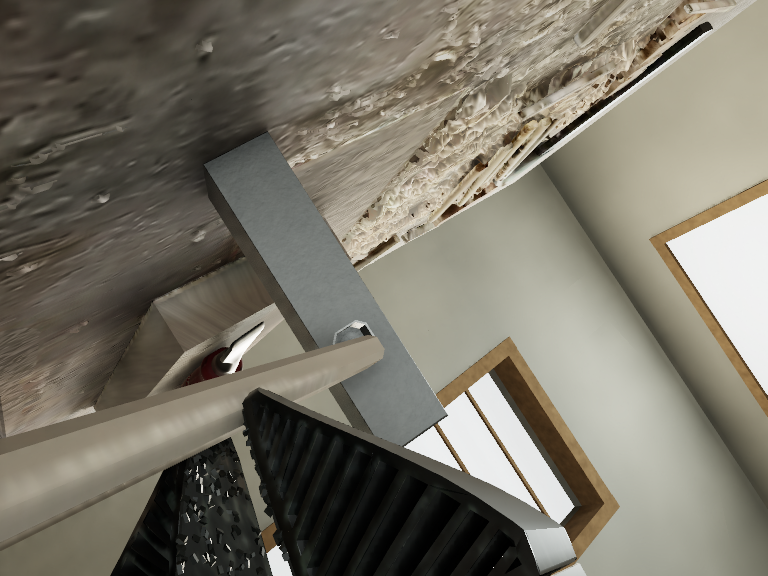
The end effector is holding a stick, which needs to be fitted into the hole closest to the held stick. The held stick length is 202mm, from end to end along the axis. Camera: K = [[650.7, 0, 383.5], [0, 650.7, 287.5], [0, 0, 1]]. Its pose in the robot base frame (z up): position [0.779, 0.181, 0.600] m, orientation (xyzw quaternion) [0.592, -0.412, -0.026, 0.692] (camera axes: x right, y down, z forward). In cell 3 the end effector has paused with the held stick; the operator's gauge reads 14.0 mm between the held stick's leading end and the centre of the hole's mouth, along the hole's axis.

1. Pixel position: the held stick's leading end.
[367, 351]
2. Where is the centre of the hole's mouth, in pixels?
[354, 340]
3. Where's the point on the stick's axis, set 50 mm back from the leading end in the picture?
[317, 371]
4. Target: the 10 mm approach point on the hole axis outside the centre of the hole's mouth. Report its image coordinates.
[359, 337]
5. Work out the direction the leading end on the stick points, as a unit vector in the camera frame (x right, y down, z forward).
[0.21, 0.01, 0.98]
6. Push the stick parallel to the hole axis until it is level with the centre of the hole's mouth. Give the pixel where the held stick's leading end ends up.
[359, 355]
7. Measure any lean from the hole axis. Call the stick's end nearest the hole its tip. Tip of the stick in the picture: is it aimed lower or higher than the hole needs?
higher
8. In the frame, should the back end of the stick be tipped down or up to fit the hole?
up
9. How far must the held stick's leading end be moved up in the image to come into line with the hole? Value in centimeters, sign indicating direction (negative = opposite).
+0.5
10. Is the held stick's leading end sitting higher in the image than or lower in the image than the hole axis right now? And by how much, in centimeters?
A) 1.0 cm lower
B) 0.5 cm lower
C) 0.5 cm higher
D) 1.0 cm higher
B
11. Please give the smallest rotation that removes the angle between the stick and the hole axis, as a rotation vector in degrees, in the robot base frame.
[3, -4, -25]
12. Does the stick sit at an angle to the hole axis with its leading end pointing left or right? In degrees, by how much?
right, 23°
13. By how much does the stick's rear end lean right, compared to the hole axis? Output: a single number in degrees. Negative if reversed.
-23
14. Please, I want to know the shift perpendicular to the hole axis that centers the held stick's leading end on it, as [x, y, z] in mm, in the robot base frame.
[0.7, -0.9, -4.9]
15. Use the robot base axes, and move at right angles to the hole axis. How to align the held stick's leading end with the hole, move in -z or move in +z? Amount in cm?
-z, 0.5 cm
